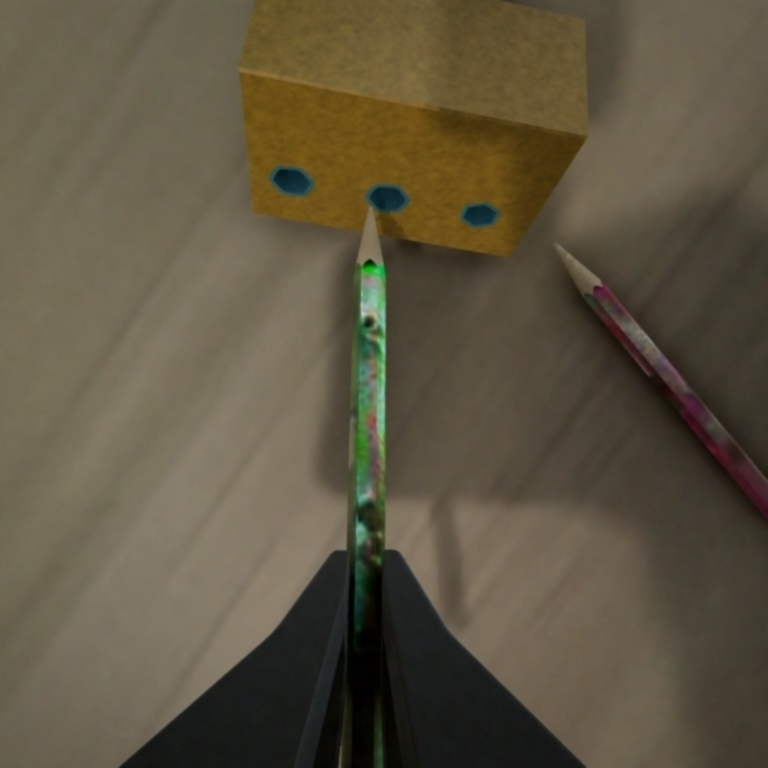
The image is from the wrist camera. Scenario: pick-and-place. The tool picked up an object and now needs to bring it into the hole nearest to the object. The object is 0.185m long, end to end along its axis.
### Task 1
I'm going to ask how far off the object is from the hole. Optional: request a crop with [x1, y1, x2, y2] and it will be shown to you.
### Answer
[240, 140, 470, 370]
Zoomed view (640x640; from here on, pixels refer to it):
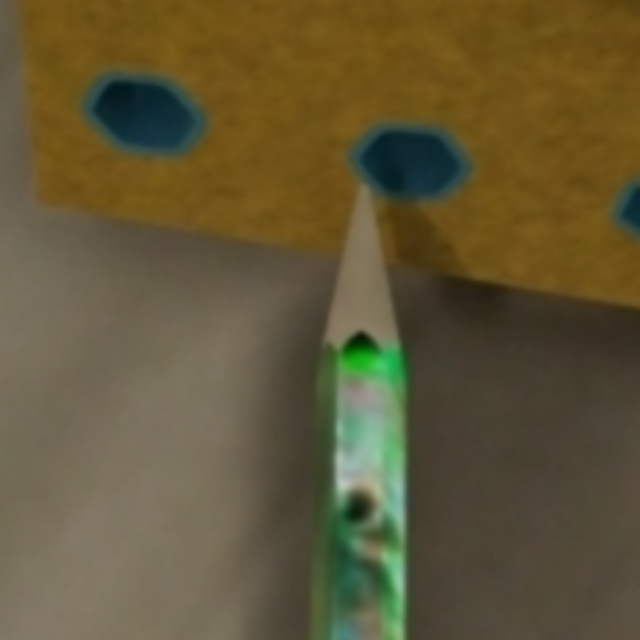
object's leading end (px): (363, 187)
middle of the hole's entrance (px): (410, 163)
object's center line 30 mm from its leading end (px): (359, 475)
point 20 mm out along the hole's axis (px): (388, 344)
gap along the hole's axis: 6.4 mm
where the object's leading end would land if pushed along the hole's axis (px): (371, 130)
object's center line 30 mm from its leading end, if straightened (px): (325, 480)
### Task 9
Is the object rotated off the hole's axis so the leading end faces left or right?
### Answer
left
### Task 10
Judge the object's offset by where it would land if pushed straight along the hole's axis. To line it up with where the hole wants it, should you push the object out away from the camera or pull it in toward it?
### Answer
Push out
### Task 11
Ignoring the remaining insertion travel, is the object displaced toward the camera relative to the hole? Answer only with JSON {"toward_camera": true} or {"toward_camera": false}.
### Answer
{"toward_camera": true}
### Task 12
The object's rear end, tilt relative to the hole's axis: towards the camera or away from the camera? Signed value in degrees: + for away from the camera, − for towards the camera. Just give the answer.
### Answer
-3
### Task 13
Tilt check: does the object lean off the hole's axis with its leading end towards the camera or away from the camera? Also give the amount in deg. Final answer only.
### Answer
away, 3°
